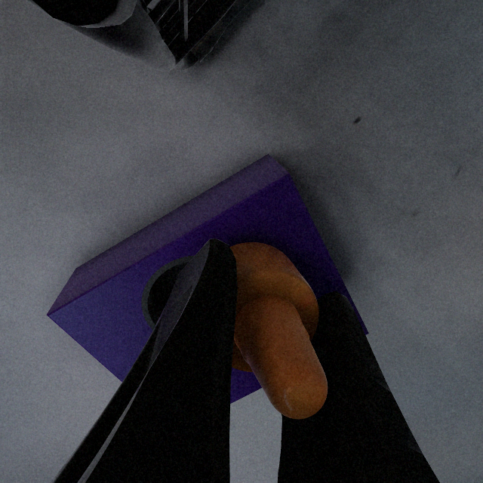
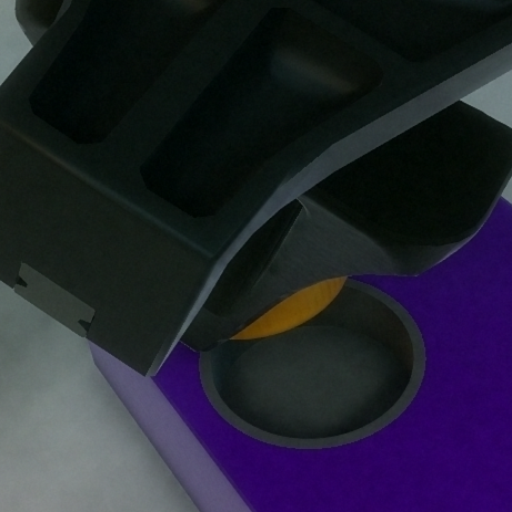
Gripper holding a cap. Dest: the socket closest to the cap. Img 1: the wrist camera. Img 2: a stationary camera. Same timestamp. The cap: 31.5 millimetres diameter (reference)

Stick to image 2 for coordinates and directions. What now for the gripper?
Tilt the cap's rear end 7° right and 5° closer to the camera, pivoting on its leading end. Shift the cap 7 mm right and 15 mm closer to the camera. Then guide it straight in.
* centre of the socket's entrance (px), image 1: (198, 304)
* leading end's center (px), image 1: (247, 289)
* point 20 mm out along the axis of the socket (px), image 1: (199, 349)
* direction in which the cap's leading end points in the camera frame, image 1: [-0.21, -0.31, 0.93]
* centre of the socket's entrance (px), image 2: (310, 356)
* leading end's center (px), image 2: (257, 273)
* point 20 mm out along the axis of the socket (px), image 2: (301, 269)
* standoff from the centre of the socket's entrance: 4 mm
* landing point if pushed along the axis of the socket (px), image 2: (260, 290)
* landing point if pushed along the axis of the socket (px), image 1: (245, 282)
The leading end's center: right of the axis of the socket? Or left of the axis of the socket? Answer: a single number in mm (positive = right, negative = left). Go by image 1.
+16
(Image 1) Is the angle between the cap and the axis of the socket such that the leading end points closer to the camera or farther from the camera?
farther
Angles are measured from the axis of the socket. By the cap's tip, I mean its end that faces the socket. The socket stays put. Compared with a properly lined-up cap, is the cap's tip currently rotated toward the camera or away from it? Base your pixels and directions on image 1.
The tip is rotated 6° away from the camera.
